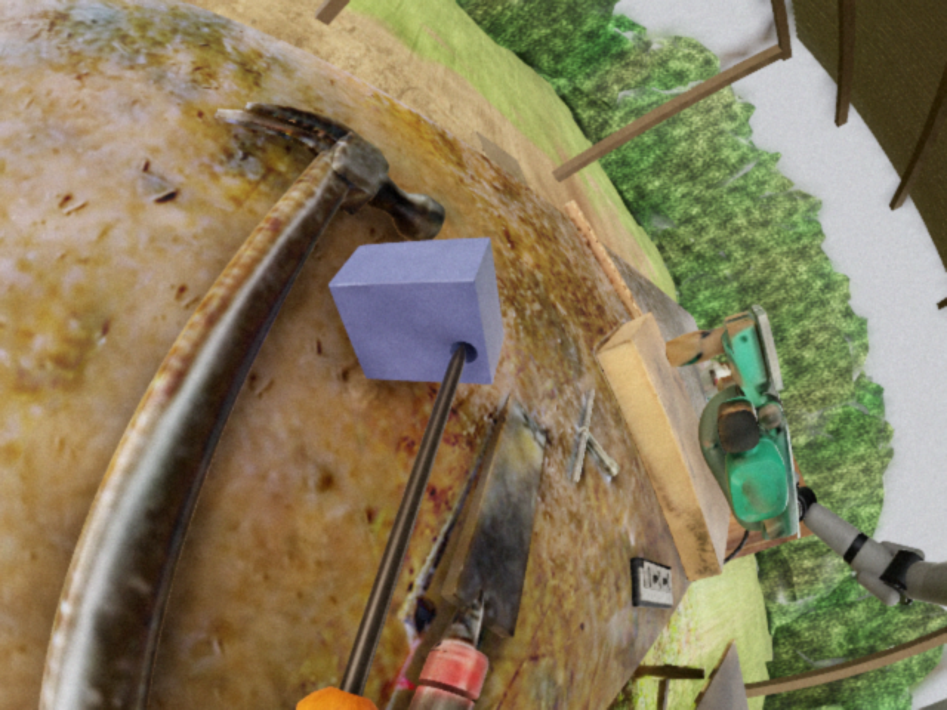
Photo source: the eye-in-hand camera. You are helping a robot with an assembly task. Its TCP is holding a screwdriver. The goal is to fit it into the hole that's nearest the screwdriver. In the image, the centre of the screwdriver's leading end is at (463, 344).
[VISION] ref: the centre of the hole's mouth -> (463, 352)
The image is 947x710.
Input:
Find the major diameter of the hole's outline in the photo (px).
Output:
29

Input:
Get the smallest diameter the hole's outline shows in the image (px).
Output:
21

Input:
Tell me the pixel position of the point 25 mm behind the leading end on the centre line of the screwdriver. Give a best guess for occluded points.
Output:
(447, 391)

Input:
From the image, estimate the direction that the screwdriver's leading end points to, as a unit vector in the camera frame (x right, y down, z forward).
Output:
[0.20, -0.67, 0.72]

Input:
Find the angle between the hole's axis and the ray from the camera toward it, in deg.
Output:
44

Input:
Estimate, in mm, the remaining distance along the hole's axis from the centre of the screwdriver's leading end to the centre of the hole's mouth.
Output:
0.7 mm

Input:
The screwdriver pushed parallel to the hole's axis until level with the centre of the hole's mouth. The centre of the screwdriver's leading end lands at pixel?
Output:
(463, 343)

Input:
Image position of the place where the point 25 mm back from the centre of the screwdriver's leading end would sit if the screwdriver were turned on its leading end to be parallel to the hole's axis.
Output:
(447, 391)

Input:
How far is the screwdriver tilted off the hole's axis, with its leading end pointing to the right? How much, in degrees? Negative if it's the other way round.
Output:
0

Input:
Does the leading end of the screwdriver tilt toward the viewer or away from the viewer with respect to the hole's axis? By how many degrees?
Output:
0°

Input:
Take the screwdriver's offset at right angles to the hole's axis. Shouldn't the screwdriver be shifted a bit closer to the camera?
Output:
No

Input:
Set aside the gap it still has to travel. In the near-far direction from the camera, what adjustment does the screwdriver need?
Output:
Move it farther from the camera.
